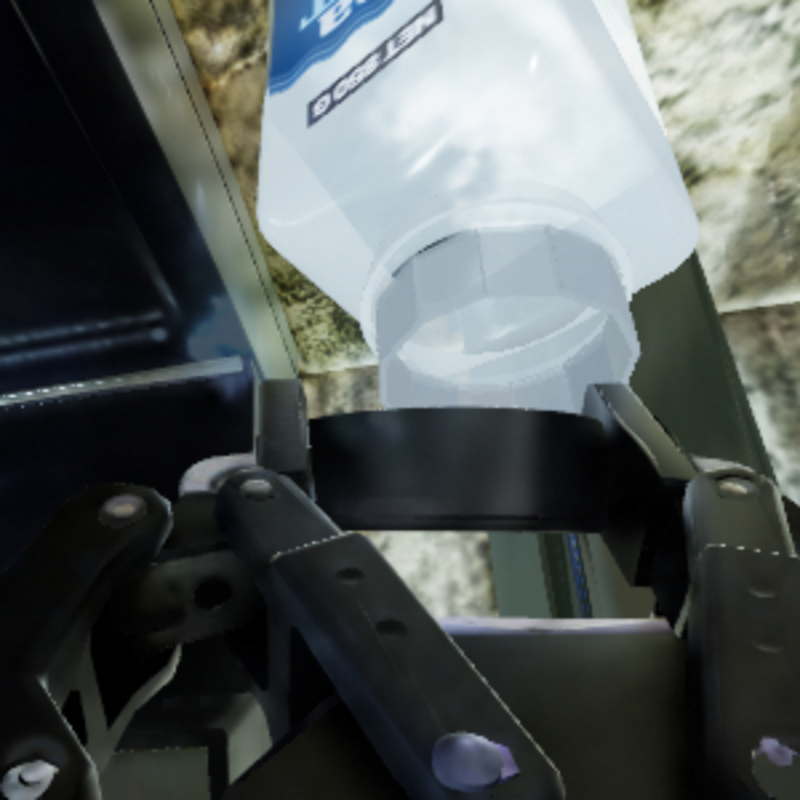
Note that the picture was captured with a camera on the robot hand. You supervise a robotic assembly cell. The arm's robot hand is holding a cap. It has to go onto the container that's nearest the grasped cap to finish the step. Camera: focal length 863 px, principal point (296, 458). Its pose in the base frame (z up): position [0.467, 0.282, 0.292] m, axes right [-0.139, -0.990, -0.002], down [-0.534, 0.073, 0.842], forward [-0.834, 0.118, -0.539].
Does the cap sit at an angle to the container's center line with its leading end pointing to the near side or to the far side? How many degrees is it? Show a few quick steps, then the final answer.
If it were straight, the cap would be seen about 56° from end-on
It's seen about 83° from end-on
Its back end leans 83 - 56 = 27° to the far side, so its leading end points to the near side
=> 27° to the near side

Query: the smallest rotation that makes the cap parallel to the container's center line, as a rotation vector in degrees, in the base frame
[4, 28, 0]

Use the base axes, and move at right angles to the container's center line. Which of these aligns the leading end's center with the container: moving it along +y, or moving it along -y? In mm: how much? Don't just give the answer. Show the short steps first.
Move right ≈ 11.9 mm, along [0.11, -0.99, 0.00]
Move to the far side ≈ 5.1 mm, along [-0.99, -0.11, 0.00]
y: 11.9 × -0.99 + 5.1 × -0.11 = -12.3 mm
=> 12.3 mm -y

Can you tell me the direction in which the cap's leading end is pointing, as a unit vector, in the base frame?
[0.47, -0.08, -0.88]

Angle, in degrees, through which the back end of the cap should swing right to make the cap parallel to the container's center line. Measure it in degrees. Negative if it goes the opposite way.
7

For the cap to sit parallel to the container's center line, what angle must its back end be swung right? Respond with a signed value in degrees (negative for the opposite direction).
7

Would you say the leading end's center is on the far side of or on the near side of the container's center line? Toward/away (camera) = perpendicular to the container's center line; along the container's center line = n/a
Near side

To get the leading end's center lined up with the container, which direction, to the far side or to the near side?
Far side

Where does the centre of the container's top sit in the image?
(505, 378)

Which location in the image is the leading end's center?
(447, 426)

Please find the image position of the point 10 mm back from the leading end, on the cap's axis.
(447, 481)

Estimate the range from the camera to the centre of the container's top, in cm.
17.3 cm

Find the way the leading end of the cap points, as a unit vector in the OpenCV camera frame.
[0.01, -1.00, 0.08]

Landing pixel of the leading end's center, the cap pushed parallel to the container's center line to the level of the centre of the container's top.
(440, 371)

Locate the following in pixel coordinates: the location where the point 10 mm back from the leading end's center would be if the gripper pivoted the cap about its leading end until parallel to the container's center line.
(452, 473)
